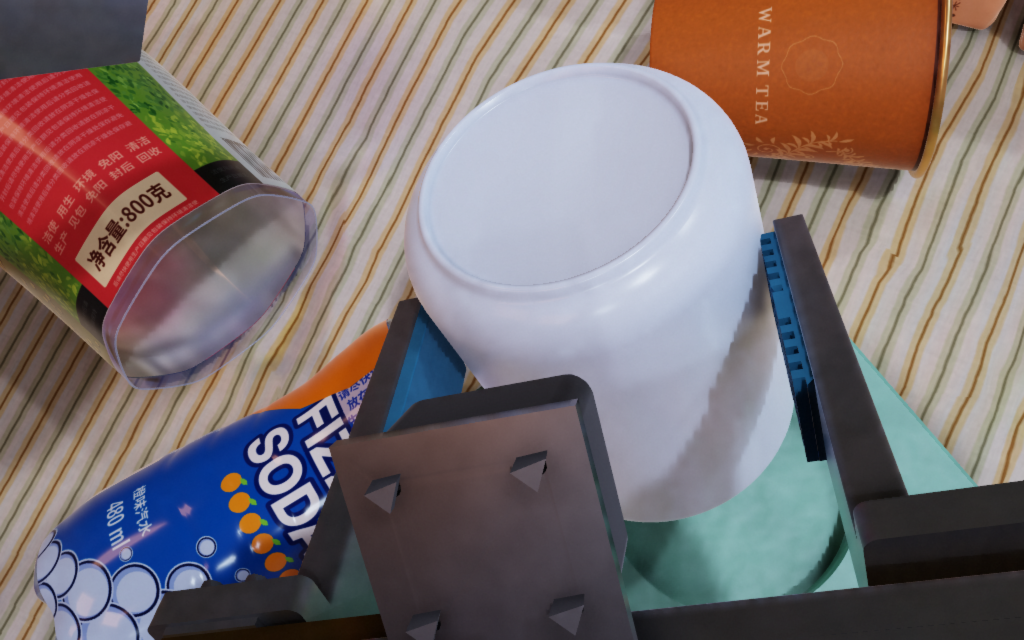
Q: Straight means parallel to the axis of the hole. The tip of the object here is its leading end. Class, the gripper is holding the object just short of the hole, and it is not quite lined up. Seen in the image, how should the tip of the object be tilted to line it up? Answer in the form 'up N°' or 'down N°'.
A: up 16°
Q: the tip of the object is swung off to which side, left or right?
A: right
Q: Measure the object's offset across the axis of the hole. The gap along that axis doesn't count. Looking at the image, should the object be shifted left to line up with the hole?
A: No
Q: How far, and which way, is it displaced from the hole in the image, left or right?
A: 22.0 mm left
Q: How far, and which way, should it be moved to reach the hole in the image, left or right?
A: 22.0 mm right
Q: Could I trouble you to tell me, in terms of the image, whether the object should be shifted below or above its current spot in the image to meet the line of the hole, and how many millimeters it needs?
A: Below, 21.8 mm
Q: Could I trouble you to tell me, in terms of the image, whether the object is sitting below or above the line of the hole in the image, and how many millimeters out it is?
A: Above, 21.8 mm
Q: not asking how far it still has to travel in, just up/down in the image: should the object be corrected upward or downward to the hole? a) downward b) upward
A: a
